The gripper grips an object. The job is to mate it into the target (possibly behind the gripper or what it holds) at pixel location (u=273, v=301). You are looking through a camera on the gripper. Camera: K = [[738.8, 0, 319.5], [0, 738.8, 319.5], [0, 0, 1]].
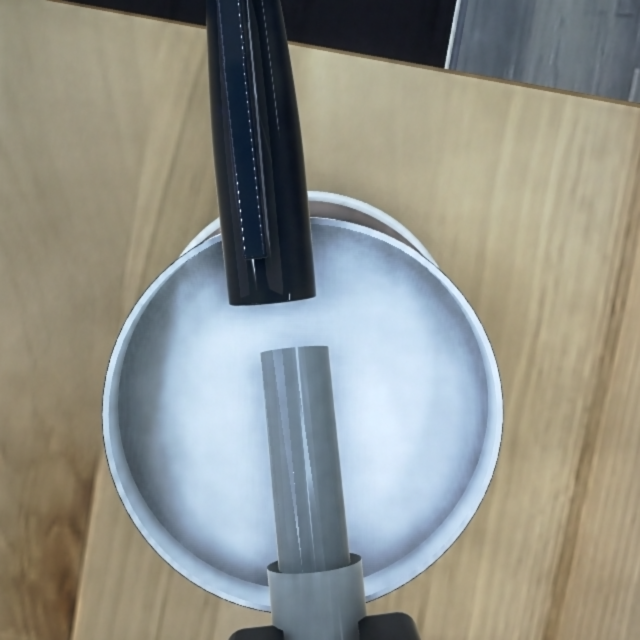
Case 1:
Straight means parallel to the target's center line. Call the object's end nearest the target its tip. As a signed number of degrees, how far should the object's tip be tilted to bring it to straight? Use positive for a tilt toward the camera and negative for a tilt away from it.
+11°
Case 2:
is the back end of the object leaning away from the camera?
no
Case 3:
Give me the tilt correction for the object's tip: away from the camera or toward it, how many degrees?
Toward the camera, 11°
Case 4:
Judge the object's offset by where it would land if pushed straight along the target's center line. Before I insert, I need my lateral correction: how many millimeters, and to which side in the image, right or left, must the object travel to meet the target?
2.2 mm, left
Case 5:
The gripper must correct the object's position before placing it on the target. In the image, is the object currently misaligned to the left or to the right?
To the right
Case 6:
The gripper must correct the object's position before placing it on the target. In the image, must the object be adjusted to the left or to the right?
To the left
